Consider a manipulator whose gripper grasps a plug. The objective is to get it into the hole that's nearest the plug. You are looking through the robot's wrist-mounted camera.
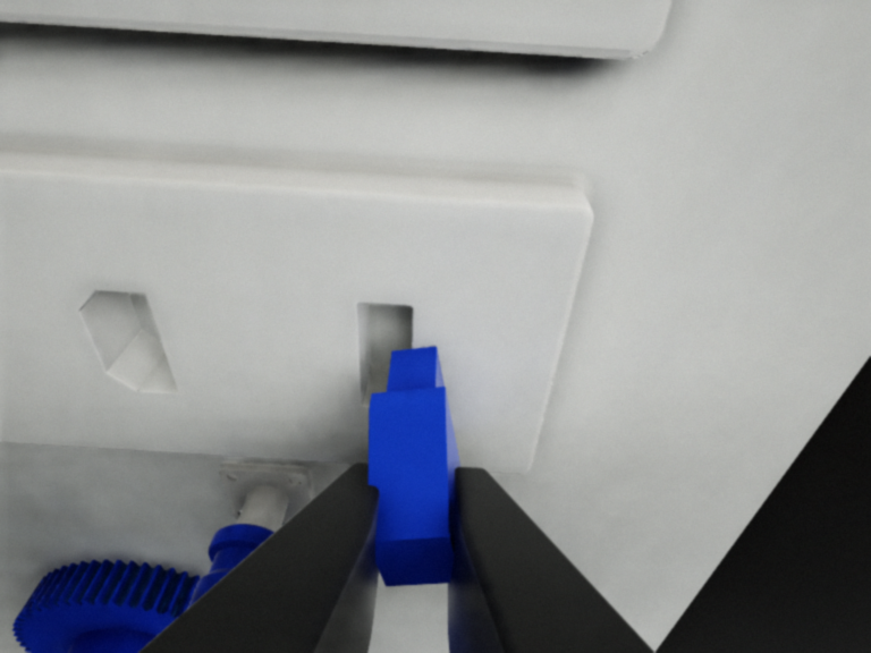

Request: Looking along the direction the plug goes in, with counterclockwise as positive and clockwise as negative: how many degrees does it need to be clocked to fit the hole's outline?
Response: -12°

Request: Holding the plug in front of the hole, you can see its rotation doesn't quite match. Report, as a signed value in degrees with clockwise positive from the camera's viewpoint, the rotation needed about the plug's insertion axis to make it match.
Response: +12 degrees

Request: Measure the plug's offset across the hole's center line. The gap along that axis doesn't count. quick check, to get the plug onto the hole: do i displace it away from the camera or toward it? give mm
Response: toward the camera, 5.5 mm

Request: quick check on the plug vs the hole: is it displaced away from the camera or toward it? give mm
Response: away from the camera, 5.5 mm

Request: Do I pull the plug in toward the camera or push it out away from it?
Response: Pull it in toward the camera, 5.5 mm.

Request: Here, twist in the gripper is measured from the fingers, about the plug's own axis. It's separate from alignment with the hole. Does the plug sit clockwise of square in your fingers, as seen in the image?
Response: No

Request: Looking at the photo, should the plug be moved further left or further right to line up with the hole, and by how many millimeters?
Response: Further left, 6.4 mm

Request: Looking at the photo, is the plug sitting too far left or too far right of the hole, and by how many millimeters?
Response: Too far right, 6.4 mm

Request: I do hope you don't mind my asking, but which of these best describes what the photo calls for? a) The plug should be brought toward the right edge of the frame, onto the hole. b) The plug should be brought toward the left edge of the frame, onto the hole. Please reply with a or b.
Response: b
